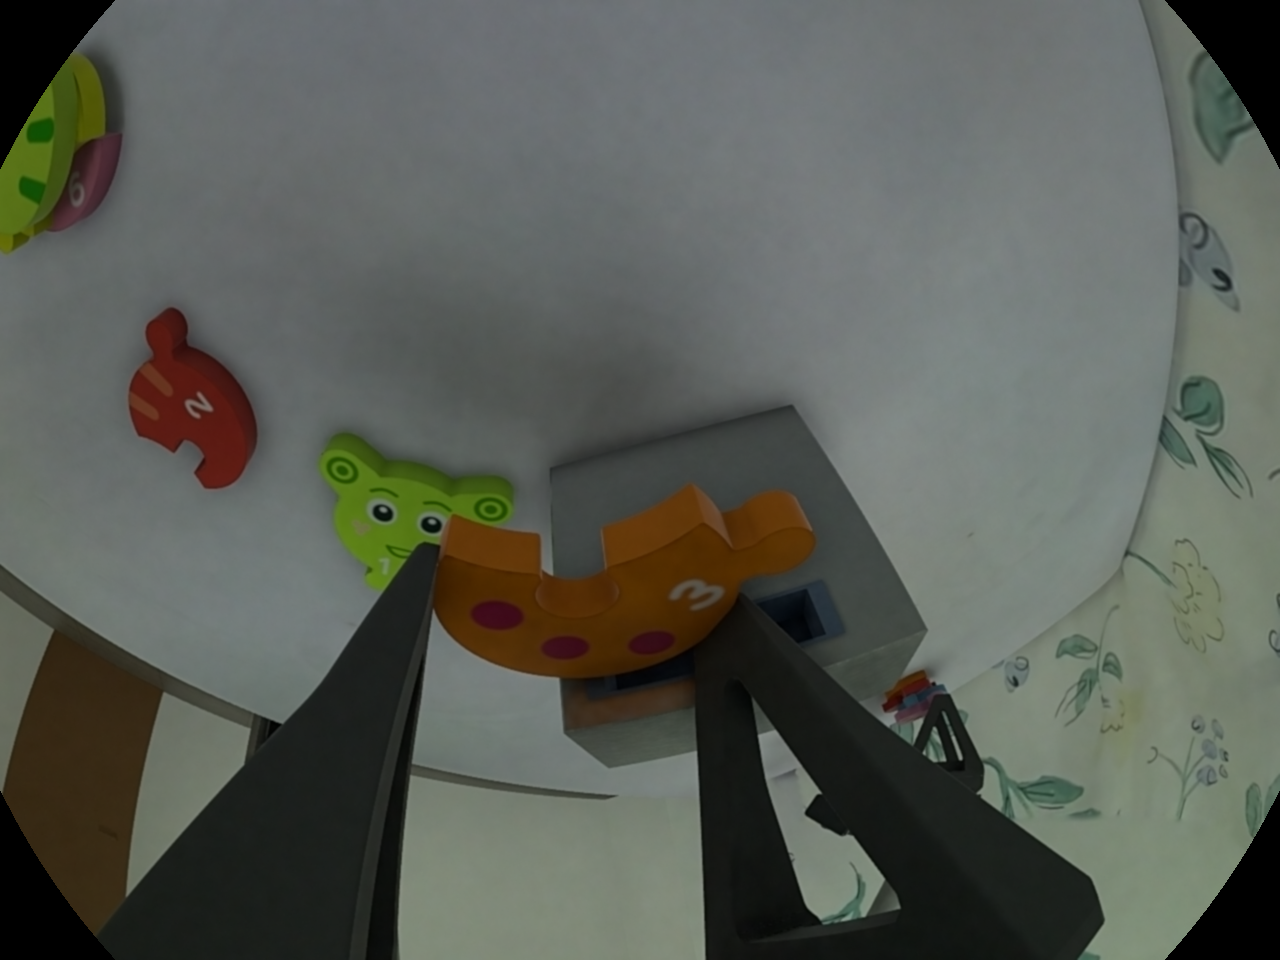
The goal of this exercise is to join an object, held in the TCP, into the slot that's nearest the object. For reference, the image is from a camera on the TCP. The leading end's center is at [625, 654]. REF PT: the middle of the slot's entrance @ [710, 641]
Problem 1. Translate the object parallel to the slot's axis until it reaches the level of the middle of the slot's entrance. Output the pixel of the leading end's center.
[627, 659]

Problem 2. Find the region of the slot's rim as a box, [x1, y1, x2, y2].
[599, 588, 826, 692]

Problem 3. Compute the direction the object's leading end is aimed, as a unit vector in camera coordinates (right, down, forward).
[0.24, 0.70, 0.67]

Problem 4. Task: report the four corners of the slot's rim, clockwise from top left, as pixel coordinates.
[599, 642], [806, 588], [826, 634], [606, 692]

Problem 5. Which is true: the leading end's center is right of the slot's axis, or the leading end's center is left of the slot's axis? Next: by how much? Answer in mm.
17.1 mm left

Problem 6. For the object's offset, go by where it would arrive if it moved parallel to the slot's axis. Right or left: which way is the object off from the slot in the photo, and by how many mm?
Left, 17.1 mm

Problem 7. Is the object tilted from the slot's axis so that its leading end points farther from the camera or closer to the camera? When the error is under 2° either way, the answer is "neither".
neither

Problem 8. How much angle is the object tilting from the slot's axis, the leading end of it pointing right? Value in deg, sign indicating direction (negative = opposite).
1.4

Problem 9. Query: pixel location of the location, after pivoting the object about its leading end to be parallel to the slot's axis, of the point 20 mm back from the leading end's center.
[597, 605]

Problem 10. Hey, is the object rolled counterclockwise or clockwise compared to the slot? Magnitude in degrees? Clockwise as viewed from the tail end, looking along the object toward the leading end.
0.3° clockwise
